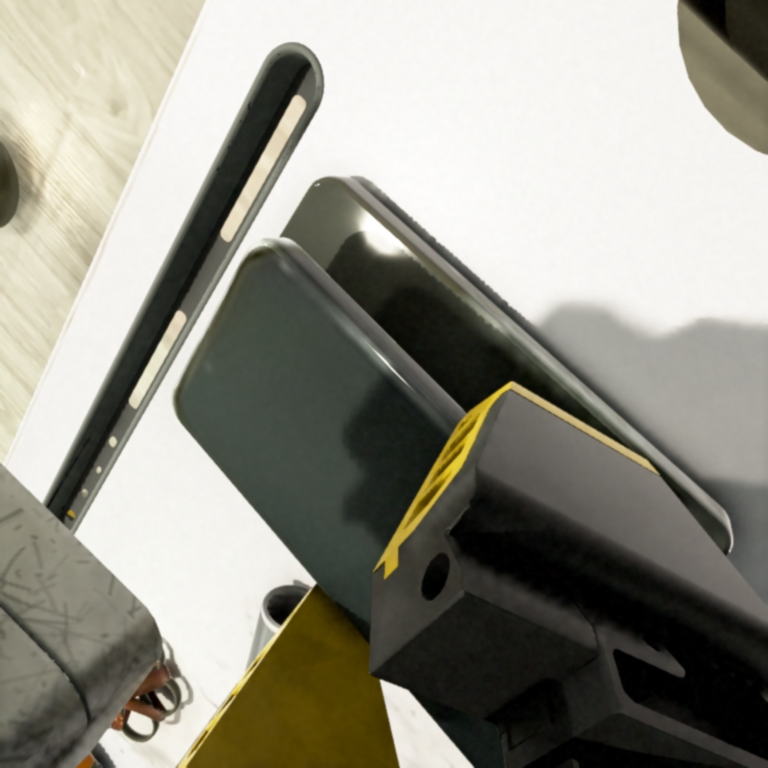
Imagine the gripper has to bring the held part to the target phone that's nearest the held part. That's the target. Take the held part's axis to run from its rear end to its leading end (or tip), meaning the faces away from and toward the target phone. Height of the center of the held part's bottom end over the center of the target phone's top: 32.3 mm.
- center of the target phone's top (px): (438, 431)
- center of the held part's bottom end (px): (399, 503)
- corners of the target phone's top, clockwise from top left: (320, 162), (747, 544), (544, 675), (210, 347)
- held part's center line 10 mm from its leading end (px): (381, 518)
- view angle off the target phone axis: 29 deg
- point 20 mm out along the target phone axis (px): (415, 455)
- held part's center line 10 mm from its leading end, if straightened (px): (384, 520)
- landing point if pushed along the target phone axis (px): (437, 458)
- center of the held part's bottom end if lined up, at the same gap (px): (398, 472)
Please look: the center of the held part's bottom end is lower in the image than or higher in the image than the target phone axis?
lower
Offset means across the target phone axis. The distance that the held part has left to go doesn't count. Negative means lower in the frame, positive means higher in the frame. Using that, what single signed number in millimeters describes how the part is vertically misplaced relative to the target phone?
-9 mm
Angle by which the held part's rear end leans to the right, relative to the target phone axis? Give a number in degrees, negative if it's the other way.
-5
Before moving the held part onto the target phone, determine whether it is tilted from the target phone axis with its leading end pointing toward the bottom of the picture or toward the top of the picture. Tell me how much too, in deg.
2 deg down
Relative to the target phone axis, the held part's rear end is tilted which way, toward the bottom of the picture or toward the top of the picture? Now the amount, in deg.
2 deg up
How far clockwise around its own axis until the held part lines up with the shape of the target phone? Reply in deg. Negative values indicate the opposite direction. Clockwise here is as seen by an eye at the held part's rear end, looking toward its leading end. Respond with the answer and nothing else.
0
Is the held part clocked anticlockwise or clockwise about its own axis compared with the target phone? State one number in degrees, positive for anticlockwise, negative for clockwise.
0
